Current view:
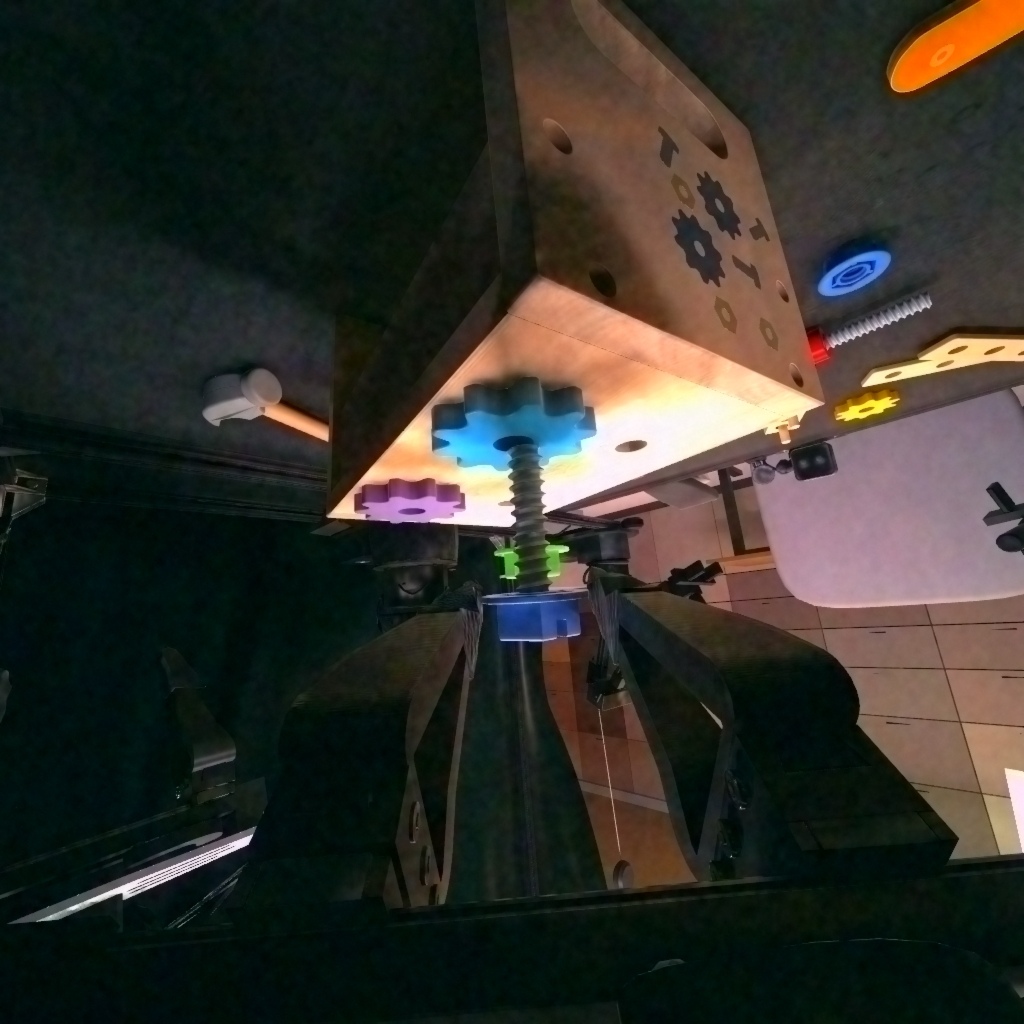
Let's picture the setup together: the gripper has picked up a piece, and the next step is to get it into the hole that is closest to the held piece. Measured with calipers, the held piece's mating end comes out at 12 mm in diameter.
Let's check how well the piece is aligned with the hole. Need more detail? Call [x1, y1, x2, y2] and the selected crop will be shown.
[450, 410, 620, 580]
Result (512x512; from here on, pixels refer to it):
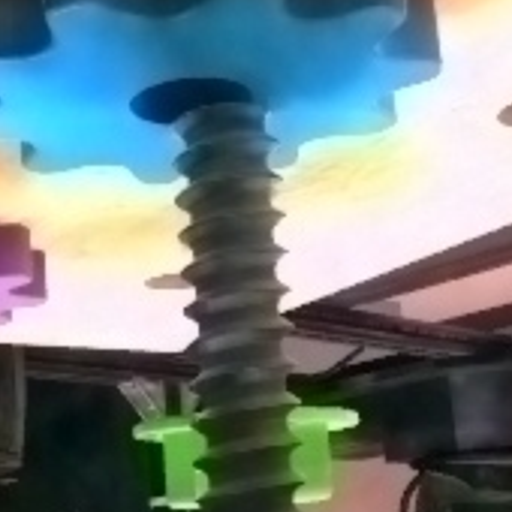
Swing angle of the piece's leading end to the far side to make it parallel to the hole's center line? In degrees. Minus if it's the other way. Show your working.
If it were straight, the piece would be seen about 68° from end-on
It's seen about 73° from end-on
Its rear end leans 73 - 68 = 5° to the far side, so its leading end points to the near side
Answer: 5
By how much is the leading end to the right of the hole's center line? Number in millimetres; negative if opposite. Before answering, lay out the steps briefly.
Leading end at [218, 114], hole at [190, 103]
Gap along the axis ≈ 1.6 mm
Pushed straight in, it lands at [217, 100]
Its miss has a component of 26.9 px right
Scale that way ≈ 9.19 px/mm
Offset = 26.9 / 9.19 = 2.9 mm
Answer: 2.9
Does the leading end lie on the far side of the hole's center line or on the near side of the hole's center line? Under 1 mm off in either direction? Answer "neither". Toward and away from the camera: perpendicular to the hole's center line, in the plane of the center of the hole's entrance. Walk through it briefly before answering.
Leading end at [218, 114], hole at [190, 103]
Gap along the axis ≈ 1.6 mm
Pushed straight in, it lands at [217, 100]
Its miss has a component of 0.1 px to the near side
Scale that way ≈ 3.52 px/mm
Offset = 0.1 / 3.52 = 0.0 mm
Answer: neither
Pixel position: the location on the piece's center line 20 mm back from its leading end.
[232, 295]
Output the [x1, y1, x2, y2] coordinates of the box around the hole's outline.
[130, 78, 251, 125]
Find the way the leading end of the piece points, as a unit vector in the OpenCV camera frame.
[-0.07, -0.99, 0.15]
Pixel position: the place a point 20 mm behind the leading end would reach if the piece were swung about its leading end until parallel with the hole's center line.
[235, 292]
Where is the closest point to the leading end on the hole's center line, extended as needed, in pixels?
[192, 116]
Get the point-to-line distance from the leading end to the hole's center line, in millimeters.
2.9 mm
